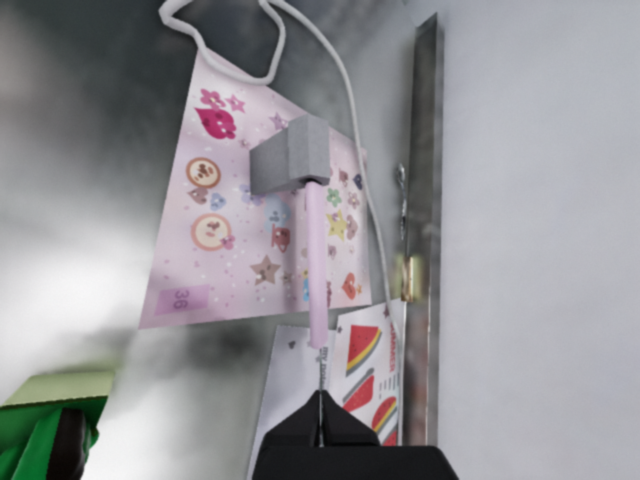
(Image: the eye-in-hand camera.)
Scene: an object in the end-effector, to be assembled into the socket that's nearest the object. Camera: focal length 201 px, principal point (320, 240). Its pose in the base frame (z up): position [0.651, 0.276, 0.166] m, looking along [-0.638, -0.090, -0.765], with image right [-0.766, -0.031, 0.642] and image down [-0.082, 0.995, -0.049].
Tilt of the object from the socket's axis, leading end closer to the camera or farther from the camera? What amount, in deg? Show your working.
If it were straight, the object would be seen about 72° from end-on
It's seen about 72° from end-on
Its rear end leans 72 - 72 = 0°
So: 0°
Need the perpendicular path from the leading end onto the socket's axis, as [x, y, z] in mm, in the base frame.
[0.3, 0.0, -3.9]
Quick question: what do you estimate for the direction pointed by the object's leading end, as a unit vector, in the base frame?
[0.08, -1.00, 0.01]
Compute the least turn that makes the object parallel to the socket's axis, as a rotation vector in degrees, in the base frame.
[0, 0, 1]
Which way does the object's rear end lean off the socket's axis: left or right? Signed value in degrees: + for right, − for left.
-1
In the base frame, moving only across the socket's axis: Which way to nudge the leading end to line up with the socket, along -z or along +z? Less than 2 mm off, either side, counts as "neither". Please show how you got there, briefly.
Move right ≈ -2.6 mm, along [-0.78, -0.07, 0.62]
Move farther from the camera ≈ 2.9 mm, along [-0.62, -0.06, -0.78]
z: -2.6 × 0.62 + 2.9 × -0.78 = -3.9 mm
So: -z
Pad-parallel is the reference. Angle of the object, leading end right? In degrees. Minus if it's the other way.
-1
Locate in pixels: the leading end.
(314, 183)
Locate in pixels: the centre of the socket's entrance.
(310, 182)
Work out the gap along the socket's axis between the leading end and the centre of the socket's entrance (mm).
1.7 mm
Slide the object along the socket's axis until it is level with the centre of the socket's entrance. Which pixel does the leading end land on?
(314, 181)
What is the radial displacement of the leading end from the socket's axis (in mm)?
3.9 mm
